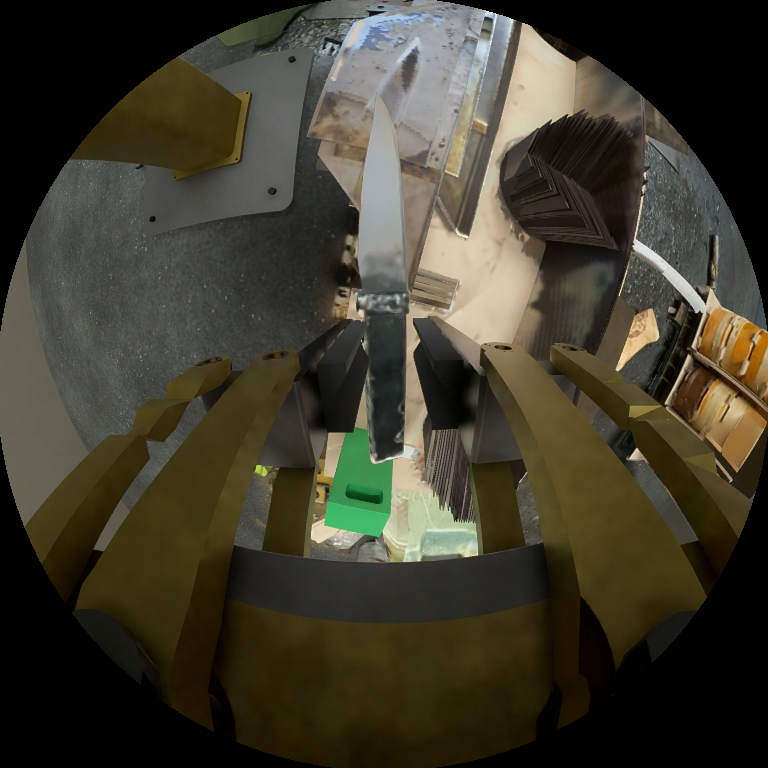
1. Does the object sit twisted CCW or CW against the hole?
It sits twisted 21° CCW.

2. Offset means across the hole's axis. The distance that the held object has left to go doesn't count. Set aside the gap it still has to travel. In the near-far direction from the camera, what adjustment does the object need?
Move it nearer the camera.

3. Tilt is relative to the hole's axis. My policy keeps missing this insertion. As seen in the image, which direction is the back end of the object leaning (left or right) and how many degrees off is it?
Left, 15 degrees

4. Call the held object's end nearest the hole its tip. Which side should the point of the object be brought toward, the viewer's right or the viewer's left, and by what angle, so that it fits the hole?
The viewer's left, 15°

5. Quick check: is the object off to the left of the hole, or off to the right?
It's off to the right.

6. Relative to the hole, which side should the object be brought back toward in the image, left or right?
Left

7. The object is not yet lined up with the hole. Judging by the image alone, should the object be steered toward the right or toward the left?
Toward the left

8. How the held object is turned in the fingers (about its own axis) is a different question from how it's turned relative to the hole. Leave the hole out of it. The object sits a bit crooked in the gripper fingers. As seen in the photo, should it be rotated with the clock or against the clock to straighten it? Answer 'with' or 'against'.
with

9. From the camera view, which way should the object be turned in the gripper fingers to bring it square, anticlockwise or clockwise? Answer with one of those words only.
clockwise

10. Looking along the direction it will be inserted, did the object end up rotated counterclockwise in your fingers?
Yes
